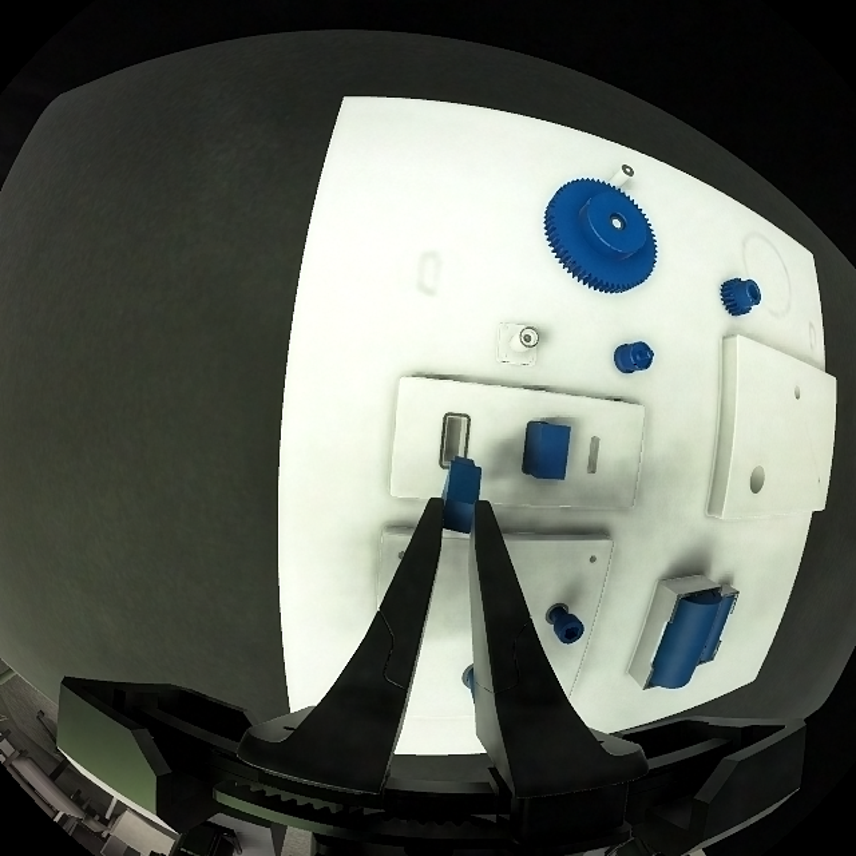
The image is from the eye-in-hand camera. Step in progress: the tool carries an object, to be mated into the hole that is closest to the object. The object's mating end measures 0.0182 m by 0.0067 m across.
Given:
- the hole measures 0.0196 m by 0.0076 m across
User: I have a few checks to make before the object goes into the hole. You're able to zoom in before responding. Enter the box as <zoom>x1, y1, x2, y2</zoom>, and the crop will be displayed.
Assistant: <zoom>370, 360, 570, 560</zoom>
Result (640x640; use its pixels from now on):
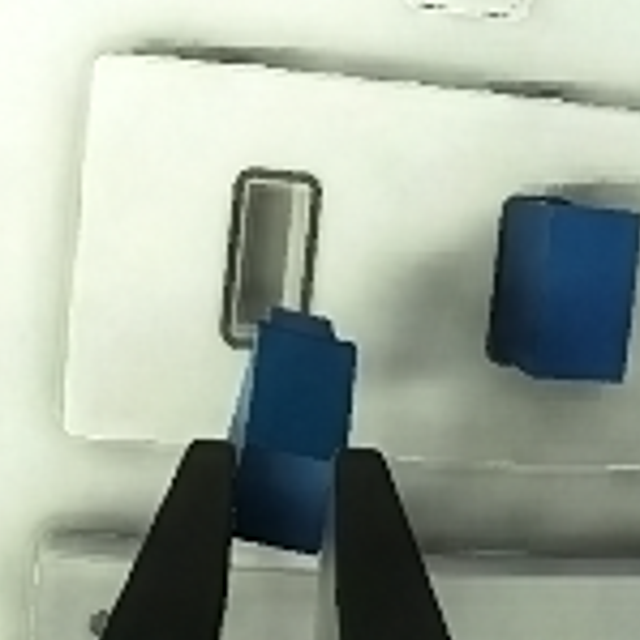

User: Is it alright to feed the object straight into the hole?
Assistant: Not yet. Swing the object's tail end 7 degrees right and 12 degrees up in the image, pivoting on its leading end. Roll it 8 degrees counterclockwise, as seen from its tail end. Move the object 2.3 mm right and 11.8 mm up in the image. Then push it straight in.

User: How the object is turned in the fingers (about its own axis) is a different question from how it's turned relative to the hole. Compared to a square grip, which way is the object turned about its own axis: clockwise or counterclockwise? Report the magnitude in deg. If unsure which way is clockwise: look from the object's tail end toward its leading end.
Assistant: 10 degrees clockwise
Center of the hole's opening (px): (271, 260)
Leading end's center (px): (280, 388)
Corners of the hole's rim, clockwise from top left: (248, 181), (307, 187), (292, 338), (234, 333)
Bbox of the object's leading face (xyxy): [229, 304, 332, 468]
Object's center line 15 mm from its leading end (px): (281, 448)
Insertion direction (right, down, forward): [-0.06, -0.05, 1.00]
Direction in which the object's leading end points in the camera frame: [0.07, -0.25, 0.96]
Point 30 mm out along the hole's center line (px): (310, 285)

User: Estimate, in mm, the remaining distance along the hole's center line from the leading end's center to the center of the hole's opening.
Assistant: Hard to tell when looking along the axis: roughly 15 to 31 mm. A look from the side would help.
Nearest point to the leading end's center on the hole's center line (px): (302, 280)
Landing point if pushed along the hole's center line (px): (253, 352)
